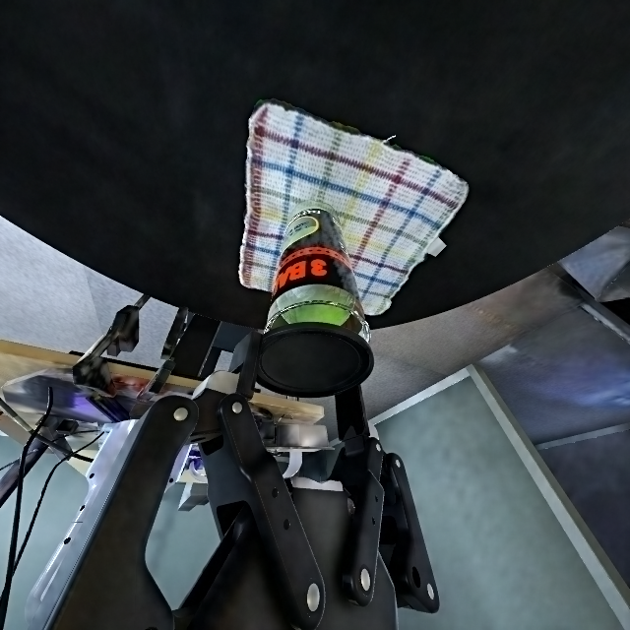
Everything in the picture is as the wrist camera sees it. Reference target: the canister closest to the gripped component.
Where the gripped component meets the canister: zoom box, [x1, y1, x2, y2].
[210, 240, 420, 450]
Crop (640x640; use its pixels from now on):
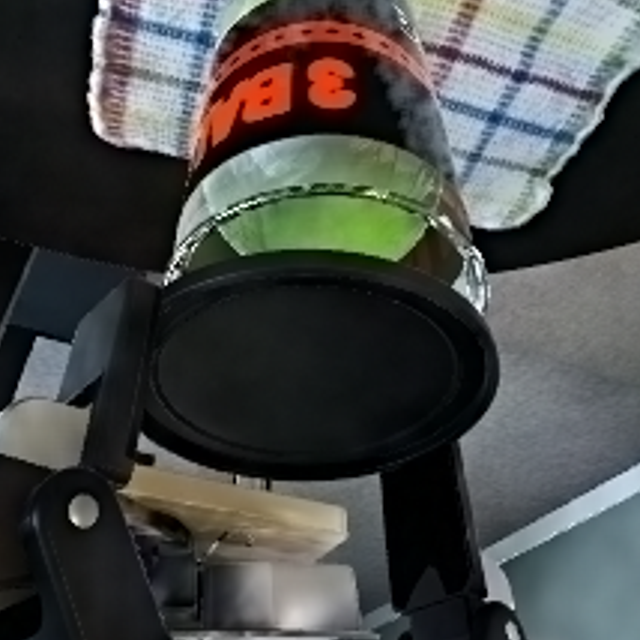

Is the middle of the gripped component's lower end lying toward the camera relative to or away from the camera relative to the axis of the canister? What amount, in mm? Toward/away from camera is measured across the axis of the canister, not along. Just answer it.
Away, 3.3 mm

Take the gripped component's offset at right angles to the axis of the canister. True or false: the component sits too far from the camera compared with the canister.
True

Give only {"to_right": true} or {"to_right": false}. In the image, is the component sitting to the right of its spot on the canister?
{"to_right": false}

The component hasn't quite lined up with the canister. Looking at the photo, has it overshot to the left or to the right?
It has overshot to the left.

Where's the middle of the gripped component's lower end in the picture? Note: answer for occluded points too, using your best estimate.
(306,376)

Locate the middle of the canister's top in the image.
(325,314)

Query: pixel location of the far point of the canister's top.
(325,401)

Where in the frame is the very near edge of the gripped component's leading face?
(301,244)

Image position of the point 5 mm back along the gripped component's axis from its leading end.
(306,396)

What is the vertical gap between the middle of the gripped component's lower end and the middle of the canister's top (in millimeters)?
14.1 mm

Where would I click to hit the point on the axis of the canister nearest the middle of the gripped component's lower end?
(327,367)
